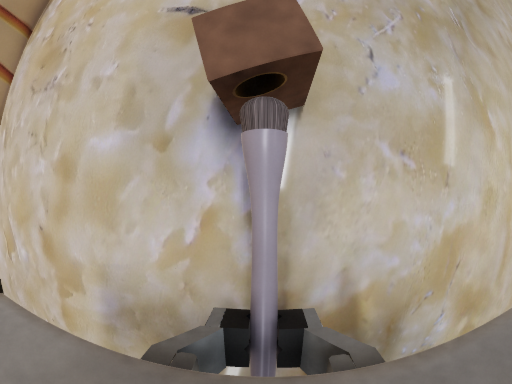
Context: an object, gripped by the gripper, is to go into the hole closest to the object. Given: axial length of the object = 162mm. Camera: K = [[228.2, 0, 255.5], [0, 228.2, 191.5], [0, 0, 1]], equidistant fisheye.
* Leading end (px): [264, 98]
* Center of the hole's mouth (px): [260, 85]
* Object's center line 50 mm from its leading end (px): [264, 244]
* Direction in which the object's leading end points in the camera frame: [0.00, -1.00, 0.00]
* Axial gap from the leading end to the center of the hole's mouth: 6.2 mm
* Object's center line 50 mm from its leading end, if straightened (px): [306, 237]
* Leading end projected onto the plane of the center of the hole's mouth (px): [259, 83]
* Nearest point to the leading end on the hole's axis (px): [265, 100]

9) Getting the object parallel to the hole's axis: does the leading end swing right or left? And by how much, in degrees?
Left, 16°

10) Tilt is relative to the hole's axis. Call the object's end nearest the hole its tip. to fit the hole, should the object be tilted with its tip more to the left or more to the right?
left

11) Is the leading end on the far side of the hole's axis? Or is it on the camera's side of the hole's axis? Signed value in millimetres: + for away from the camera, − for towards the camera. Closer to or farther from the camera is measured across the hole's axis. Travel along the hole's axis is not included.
-2.1

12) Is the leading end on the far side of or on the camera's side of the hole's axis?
Camera's side
